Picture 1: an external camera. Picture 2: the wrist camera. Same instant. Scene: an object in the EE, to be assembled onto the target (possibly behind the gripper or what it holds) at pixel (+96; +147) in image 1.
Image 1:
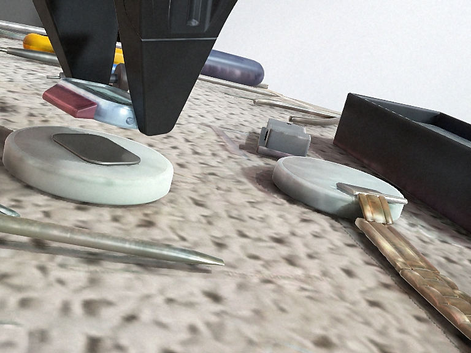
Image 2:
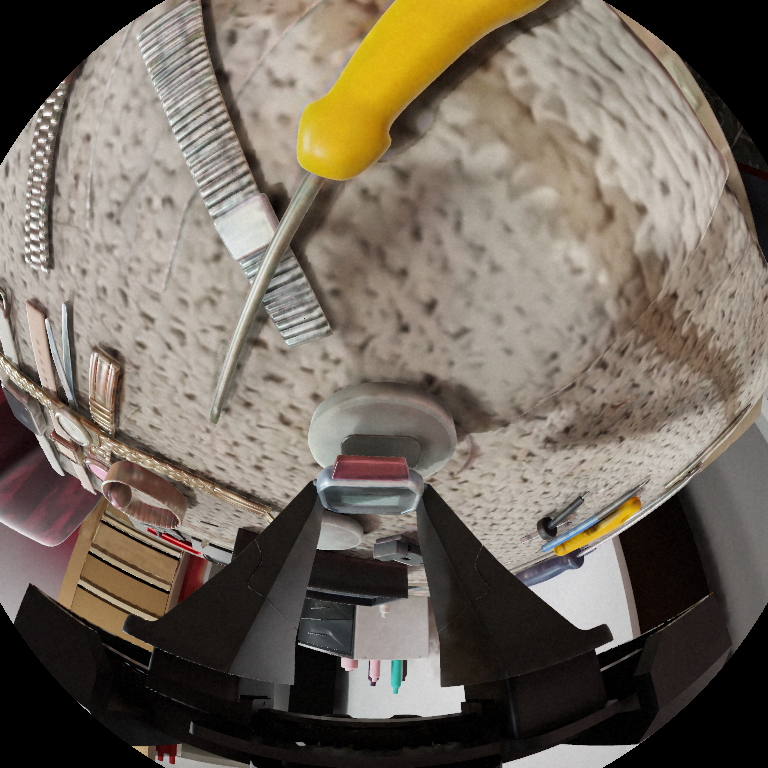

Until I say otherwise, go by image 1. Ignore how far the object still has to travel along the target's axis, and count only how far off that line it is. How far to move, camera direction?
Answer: 3.3 mm away from the camera.

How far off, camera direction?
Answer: 3.3 mm too close to the camera.

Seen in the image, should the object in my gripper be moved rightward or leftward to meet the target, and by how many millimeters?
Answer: Leftward, 1.5 mm

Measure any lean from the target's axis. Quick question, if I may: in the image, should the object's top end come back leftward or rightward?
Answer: It should come back 4° leftward.

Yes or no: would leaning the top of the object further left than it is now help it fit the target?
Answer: yes

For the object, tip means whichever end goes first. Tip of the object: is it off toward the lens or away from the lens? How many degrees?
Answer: Toward the lens, 3°
